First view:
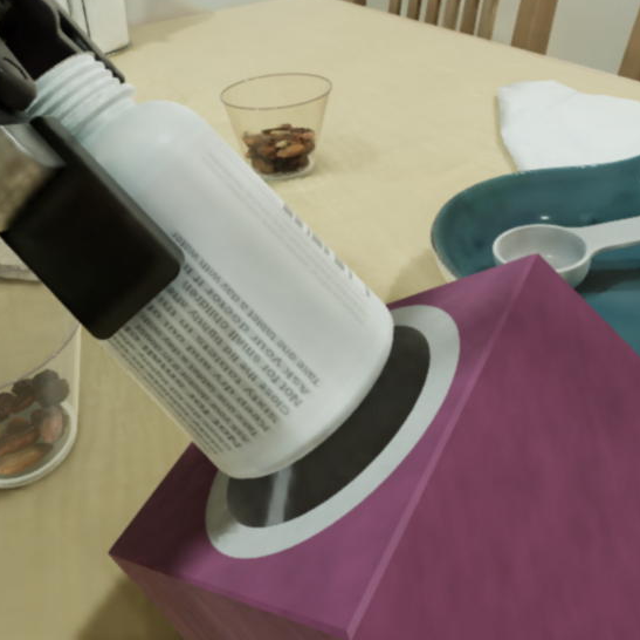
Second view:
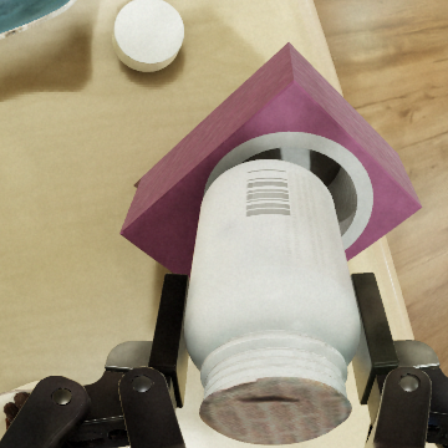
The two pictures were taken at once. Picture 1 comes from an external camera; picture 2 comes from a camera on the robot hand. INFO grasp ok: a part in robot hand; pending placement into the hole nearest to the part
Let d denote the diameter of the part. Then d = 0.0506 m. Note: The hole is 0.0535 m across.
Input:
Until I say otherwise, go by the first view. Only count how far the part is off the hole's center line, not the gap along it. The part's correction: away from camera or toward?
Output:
Toward the camera.
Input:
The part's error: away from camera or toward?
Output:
Away from the camera.
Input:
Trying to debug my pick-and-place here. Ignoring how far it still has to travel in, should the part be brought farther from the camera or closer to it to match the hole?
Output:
Closer
